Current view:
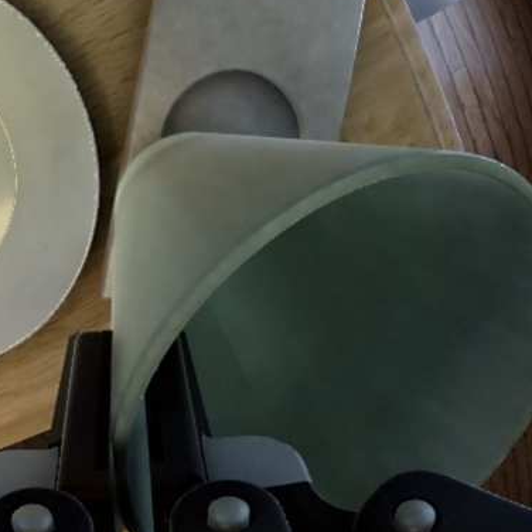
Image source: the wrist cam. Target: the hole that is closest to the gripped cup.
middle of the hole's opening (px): [236, 146]
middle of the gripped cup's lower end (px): [189, 205]
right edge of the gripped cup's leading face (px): [259, 201]
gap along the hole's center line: 6 mm
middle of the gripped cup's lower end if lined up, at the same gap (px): [240, 148]
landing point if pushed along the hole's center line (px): [186, 201]
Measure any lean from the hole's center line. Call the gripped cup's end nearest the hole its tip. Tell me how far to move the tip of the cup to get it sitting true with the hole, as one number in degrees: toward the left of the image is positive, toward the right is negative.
-6°
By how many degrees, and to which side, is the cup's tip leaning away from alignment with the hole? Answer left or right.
6 degrees, left
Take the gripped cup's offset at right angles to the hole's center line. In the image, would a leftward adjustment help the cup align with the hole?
No
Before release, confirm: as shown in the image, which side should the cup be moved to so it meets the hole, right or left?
Right
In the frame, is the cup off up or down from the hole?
down
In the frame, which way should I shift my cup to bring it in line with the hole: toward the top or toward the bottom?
top
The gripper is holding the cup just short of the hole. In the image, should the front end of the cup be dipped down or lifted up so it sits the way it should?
down
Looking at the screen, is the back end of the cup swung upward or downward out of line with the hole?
downward
